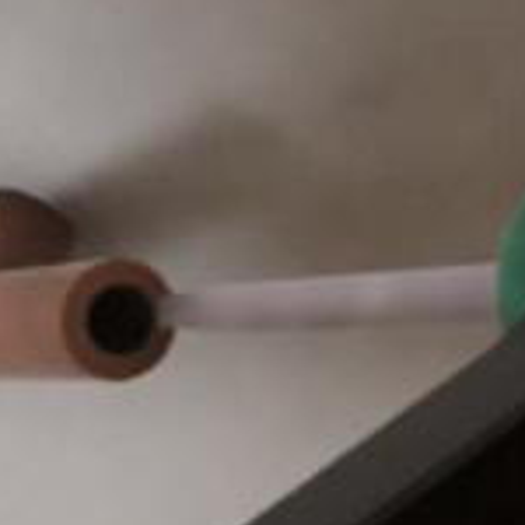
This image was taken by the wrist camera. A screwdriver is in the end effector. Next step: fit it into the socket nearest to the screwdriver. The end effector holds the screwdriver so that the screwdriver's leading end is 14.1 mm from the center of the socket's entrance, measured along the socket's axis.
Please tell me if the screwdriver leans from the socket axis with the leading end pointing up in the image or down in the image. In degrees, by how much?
0 degrees
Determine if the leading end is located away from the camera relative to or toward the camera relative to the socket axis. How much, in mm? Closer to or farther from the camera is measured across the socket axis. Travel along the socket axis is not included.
Toward, 1.9 mm
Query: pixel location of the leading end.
(157, 313)
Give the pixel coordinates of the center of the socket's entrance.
(120, 319)
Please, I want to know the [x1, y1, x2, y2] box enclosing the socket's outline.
[87, 285, 153, 354]
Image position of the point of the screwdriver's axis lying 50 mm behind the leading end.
(402, 297)
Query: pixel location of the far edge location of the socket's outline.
(153, 317)
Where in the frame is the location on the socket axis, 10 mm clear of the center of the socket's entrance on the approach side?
(158, 317)
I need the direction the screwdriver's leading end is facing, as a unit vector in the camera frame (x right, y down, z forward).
[-0.64, 0.11, 0.76]
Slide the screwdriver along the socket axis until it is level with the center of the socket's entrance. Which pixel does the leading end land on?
(104, 316)
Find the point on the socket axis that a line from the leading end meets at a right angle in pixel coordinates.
(174, 316)
